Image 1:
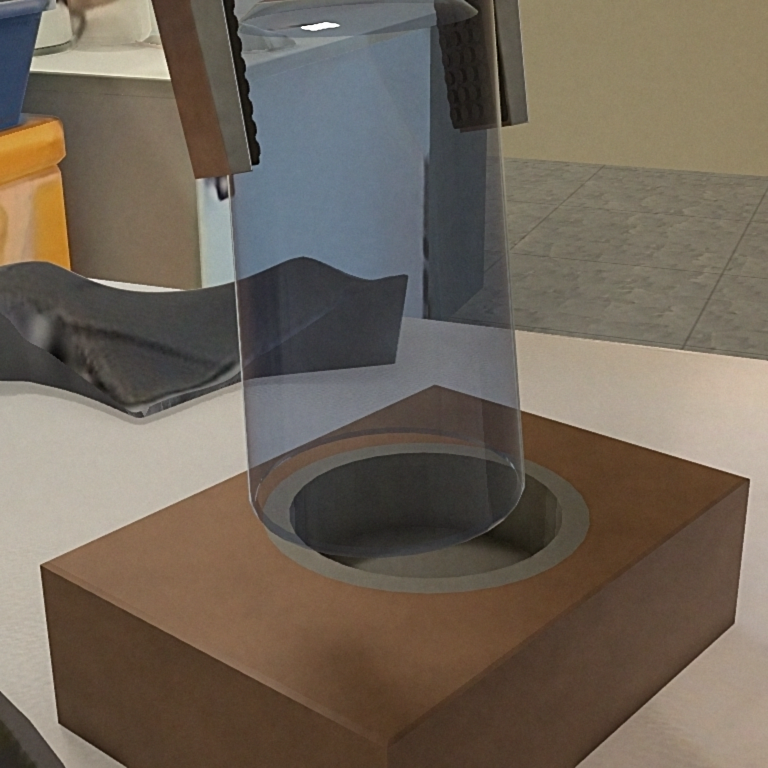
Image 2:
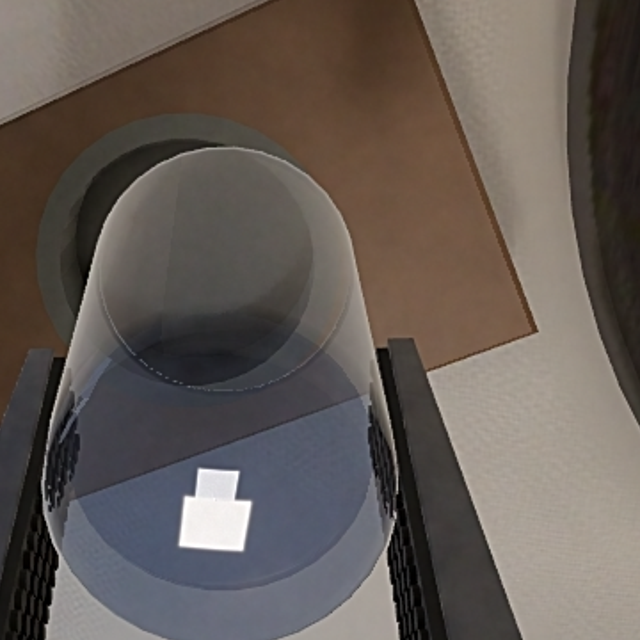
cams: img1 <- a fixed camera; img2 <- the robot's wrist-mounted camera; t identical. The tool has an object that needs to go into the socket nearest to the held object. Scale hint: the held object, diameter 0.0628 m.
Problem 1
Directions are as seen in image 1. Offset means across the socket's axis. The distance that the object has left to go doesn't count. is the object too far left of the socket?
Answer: yes
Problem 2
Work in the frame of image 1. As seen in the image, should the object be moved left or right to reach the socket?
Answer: Right
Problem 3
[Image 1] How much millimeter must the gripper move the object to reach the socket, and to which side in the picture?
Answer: 8.9 mm to the right
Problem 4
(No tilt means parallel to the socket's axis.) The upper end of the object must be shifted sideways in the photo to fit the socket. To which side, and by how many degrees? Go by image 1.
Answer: Right, 3°
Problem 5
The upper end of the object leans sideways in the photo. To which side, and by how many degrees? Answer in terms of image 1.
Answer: Left, 3°
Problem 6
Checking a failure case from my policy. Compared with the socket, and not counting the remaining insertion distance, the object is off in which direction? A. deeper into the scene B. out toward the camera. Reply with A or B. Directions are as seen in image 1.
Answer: B
